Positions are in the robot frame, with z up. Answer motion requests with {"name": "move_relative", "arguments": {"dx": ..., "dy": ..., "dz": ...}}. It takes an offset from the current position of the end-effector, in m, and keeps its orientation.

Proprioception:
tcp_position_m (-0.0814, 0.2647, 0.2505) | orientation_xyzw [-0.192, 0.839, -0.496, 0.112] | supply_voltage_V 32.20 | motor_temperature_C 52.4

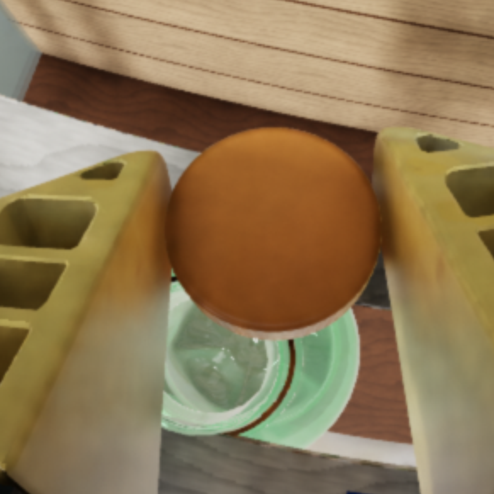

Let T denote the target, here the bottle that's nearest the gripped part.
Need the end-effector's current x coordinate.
-0.0814 m
